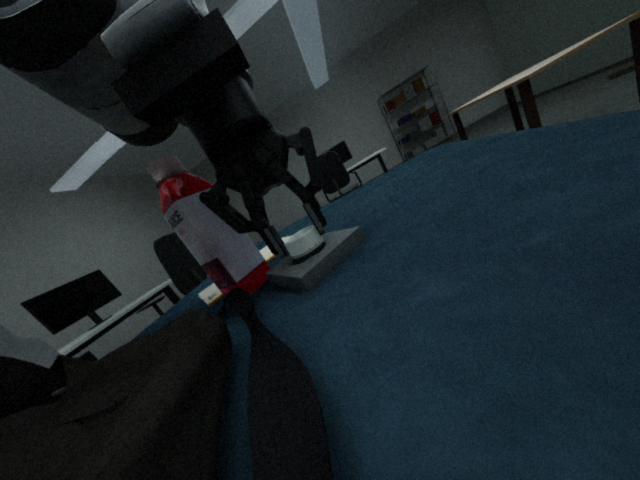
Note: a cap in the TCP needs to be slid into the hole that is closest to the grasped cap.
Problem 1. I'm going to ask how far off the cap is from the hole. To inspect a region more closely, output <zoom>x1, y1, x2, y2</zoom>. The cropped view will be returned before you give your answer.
<zoom>260, 200, 360, 300</zoom>
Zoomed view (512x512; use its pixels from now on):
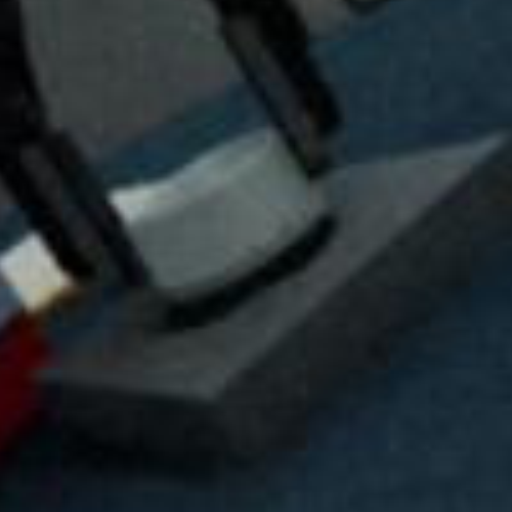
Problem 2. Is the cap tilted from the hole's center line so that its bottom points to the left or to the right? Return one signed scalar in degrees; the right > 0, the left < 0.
0.6
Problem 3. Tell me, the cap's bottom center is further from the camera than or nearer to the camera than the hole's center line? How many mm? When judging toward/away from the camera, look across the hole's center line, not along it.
Unclear from this view: probably between 8.0 mm nearer and 10.0 mm further. A closer look or another angle would help.
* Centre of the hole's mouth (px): [249, 271]
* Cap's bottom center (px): [246, 248]
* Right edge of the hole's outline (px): [337, 216]
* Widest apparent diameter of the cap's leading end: 185 px
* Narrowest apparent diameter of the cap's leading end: 43 px
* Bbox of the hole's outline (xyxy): [161, 214, 338, 332]
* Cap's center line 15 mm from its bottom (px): [209, 191]
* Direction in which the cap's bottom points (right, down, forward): [0.51, 0.83, 0.23]
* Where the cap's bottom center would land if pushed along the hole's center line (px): [252, 259]
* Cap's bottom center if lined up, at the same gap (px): [242, 259]
